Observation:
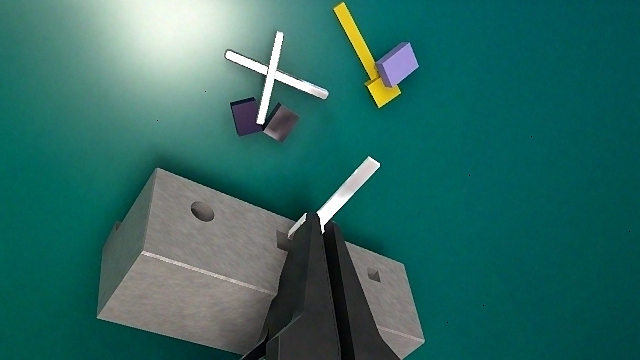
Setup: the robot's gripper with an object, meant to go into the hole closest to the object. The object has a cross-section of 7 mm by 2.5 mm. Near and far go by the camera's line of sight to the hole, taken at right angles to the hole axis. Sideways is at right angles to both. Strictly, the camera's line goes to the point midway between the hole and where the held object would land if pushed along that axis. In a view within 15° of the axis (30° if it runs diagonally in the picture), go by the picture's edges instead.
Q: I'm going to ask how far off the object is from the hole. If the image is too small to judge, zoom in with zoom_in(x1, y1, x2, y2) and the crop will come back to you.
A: zoom_in(230, 150, 370, 290)
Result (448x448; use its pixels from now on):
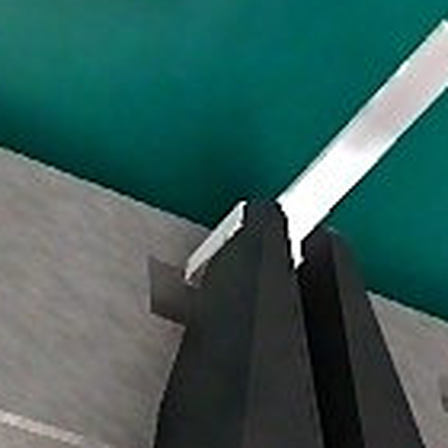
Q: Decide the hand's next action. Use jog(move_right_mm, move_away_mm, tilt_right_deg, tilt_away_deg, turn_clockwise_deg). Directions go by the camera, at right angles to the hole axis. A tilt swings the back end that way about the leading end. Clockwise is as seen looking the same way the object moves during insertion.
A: jog(-0.3, -0.3, -1, 0, -12)
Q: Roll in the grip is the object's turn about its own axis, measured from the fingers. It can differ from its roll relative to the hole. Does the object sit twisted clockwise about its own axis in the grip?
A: Yes
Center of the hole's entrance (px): (207, 305)
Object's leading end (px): (226, 292)
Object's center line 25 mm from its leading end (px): (434, 72)
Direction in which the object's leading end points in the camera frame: [-0.57, 0.64, 0.51]
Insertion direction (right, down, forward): [-0.56, 0.65, 0.51]
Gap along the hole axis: 1.8 mm
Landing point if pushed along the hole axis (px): (212, 307)
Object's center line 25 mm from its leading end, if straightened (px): (431, 69)
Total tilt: 1 degree
